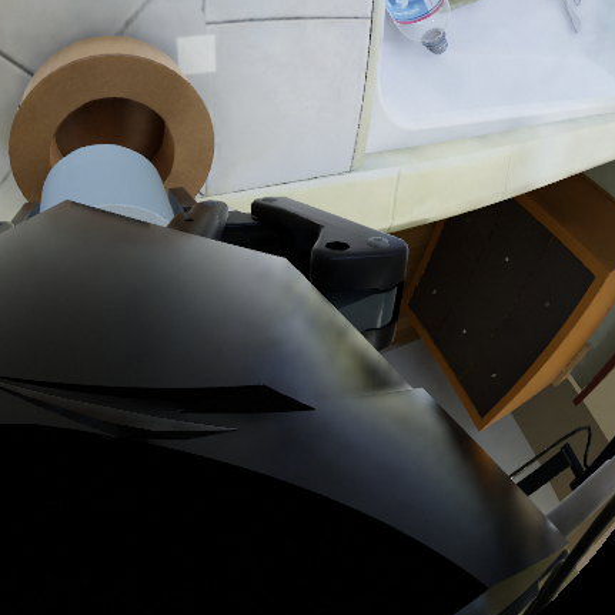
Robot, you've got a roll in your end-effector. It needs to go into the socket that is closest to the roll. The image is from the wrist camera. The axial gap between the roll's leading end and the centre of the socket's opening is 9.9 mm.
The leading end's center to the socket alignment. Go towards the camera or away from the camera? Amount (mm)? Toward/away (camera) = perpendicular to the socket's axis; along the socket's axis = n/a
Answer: Towards, 17 mm
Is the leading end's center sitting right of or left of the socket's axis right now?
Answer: Left
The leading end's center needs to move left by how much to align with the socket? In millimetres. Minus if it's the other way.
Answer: -6
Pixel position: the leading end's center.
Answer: (103, 199)
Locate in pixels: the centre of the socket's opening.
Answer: (112, 156)
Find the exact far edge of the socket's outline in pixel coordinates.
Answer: (117, 208)
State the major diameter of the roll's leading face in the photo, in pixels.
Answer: 122 px
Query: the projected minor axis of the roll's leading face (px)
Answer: 103 px
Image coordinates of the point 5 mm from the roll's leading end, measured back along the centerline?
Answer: (103, 205)
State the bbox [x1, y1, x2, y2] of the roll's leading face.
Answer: [42, 143, 163, 246]
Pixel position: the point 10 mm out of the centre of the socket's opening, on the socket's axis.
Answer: (114, 167)
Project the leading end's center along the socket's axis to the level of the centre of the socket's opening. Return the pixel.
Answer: (102, 187)
